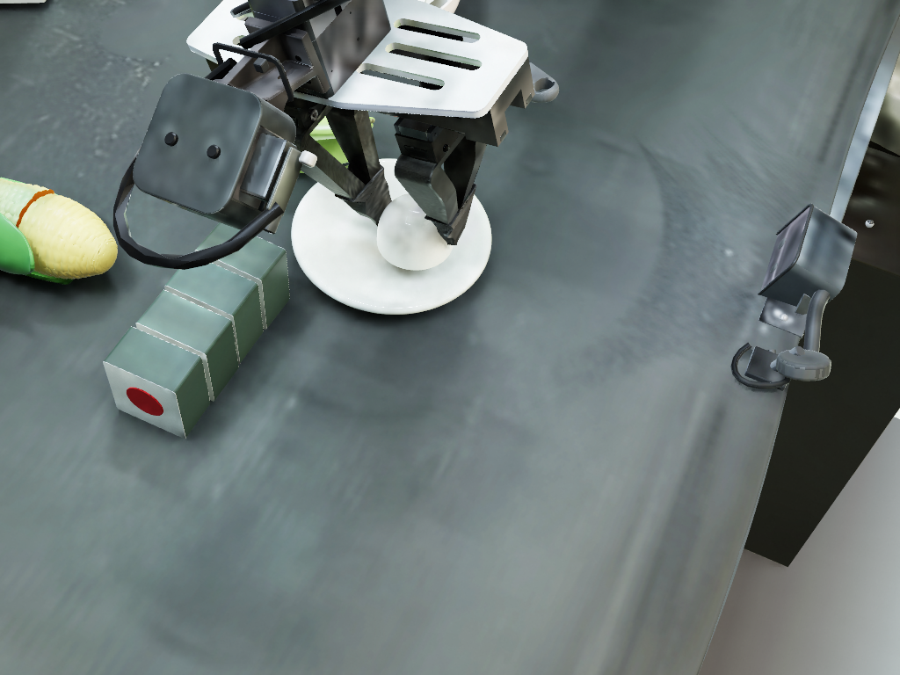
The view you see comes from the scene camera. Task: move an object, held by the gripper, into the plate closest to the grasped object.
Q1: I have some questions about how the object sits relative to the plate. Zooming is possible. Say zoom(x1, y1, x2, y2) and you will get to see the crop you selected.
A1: zoom(280, 80, 640, 440)
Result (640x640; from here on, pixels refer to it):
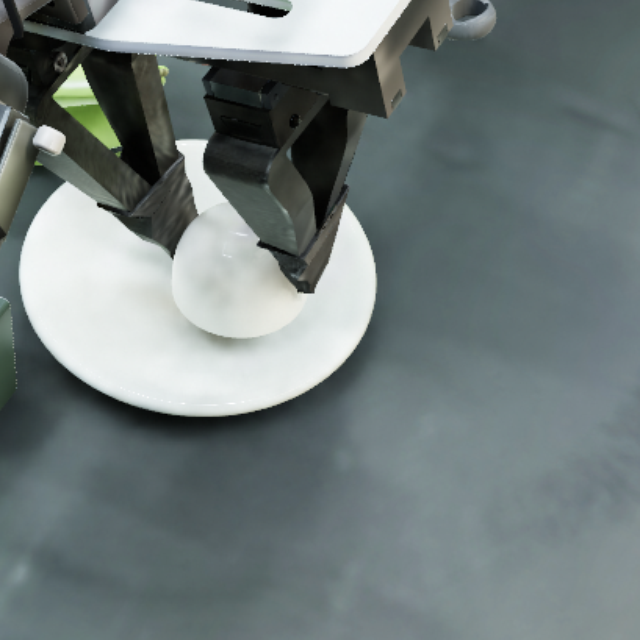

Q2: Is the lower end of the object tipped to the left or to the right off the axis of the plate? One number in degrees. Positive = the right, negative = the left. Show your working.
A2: Lower end at (240, 287)
20 mm back along its center line: (241, 238)
If it were straight, that would be at (243, 239)
The difference has a component of 1.8 px to the left
At about 3.7 px/mm, that's 1.8 / 3.7 = 0.5 mm
Its back end leans asin(0.5 / 20) = 1° that way, so its lower end points to the right
Final answer: 1

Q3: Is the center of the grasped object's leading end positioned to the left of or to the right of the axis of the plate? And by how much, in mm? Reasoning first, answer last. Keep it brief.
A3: Lower end at (240, 287), plate at (200, 269)
Gap along the axis ≈ 1.5 mm
Pushed straight in, it lands at (240, 290)
Its miss has a component of 40.5 px to the right
Scale that way ≈ 3.58 px/mm
Offset = 40.5 / 3.58 = 11.3 mm
Final answer: Right, 11.3 mm

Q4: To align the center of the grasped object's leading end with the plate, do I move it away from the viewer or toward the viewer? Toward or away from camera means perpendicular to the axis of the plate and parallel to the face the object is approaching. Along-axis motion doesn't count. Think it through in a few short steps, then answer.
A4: Lower end at (240, 287), plate at (200, 269)
Gap along the axis ≈ 1.5 mm
Pushed straight in, it lands at (240, 290)
Its miss has a component of 19.6 px toward the viewer
Scale that way ≈ 2.73 px/mm
Offset = 19.6 / 2.73 = 7.2 mm
Final answer: Away

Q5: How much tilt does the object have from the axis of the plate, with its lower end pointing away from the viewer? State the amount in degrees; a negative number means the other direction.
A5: -1

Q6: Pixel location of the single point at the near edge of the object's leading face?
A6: (238, 339)

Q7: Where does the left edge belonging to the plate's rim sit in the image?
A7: (40, 261)

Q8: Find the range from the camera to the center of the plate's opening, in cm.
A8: 59.1 cm

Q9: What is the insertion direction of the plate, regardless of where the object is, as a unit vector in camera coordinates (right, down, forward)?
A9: [-0.06, 0.58, 0.81]
